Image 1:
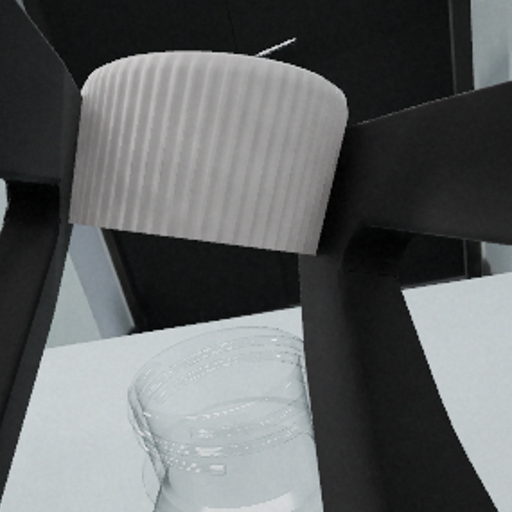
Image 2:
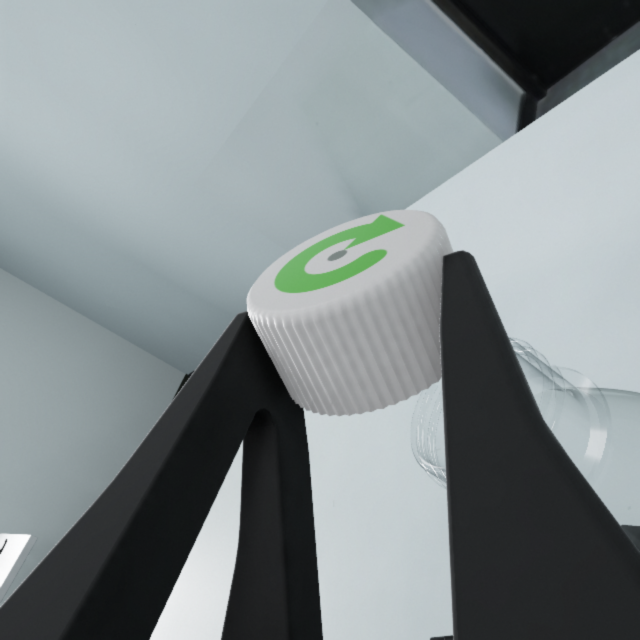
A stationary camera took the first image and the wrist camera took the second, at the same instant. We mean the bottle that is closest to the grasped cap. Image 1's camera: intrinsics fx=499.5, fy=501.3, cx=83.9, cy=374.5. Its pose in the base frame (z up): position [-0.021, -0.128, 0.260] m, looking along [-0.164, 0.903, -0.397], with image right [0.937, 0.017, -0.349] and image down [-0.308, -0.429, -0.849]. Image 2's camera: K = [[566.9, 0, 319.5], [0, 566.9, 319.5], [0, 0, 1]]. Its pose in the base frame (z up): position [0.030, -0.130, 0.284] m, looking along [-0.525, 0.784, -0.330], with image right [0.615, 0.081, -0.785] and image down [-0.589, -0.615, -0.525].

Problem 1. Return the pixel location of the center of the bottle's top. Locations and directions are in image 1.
(212, 367)

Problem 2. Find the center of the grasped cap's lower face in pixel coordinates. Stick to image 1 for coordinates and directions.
(185, 238)

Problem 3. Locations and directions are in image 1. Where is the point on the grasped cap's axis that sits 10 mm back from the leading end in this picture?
(200, 155)

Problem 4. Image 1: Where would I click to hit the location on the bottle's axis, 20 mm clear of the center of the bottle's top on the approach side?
(176, 241)

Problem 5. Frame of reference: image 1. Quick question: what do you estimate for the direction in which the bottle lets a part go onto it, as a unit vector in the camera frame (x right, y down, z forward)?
[0.35, 0.85, 0.40]

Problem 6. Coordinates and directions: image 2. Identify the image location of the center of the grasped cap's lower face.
(378, 348)

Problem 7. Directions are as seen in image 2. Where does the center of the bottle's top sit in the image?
(463, 401)

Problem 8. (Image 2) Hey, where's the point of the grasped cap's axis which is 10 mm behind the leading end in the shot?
(355, 295)

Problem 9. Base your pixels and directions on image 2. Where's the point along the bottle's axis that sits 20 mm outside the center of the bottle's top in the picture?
(377, 342)

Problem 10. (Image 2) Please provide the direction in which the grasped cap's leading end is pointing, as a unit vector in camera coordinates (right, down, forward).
[0.40, 0.82, 0.41]

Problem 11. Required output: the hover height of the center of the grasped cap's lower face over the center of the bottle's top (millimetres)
20.6

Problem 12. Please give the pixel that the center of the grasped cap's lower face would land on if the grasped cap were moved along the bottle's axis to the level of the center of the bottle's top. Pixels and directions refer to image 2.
(469, 410)

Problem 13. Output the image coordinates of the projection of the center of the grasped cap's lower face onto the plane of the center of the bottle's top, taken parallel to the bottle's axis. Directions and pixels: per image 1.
(223, 373)

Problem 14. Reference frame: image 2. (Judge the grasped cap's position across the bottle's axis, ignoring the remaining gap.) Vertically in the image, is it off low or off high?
Low

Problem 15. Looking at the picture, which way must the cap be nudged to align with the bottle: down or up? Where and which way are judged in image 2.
Up

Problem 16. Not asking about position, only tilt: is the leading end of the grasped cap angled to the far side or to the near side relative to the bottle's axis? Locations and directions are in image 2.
Far side

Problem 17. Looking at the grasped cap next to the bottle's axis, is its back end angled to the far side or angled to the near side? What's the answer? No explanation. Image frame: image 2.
Near side

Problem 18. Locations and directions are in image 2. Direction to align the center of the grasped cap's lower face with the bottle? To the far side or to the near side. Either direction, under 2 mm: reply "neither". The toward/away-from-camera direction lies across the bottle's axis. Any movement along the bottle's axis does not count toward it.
Far side

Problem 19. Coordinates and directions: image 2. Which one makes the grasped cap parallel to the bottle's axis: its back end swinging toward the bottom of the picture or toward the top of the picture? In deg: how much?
27.8 degrees down

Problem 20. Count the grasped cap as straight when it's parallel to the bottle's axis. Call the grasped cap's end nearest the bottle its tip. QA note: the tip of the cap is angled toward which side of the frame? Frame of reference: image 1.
Left

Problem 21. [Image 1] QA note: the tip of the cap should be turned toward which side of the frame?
Right

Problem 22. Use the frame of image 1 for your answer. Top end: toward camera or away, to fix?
toward

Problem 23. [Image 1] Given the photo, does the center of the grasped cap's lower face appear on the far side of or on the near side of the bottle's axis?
Near side
